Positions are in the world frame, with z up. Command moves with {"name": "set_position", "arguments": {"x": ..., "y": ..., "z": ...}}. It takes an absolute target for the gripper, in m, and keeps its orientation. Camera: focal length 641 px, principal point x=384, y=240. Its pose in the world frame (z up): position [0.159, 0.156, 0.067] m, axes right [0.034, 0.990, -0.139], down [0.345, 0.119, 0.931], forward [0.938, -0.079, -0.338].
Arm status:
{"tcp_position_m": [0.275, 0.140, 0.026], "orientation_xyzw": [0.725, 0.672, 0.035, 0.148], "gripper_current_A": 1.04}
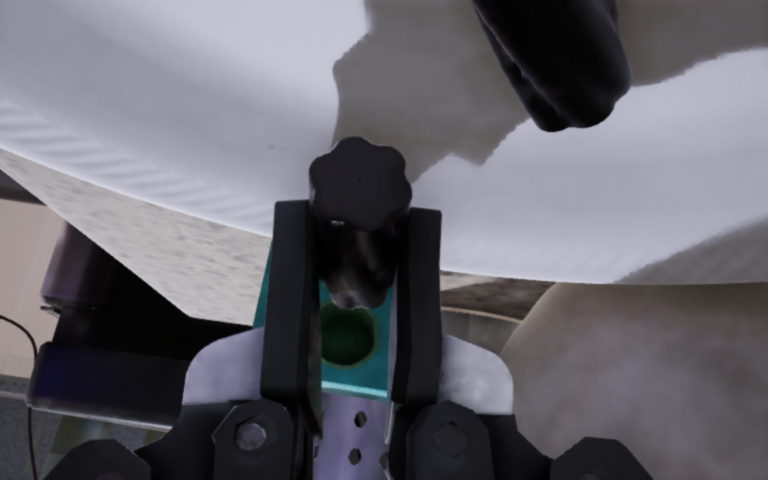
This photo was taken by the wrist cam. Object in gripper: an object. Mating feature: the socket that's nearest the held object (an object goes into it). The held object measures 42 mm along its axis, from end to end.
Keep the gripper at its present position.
{"name": "set_position", "arguments": {"x": 0.275, "y": 0.140, "z": 0.026}}
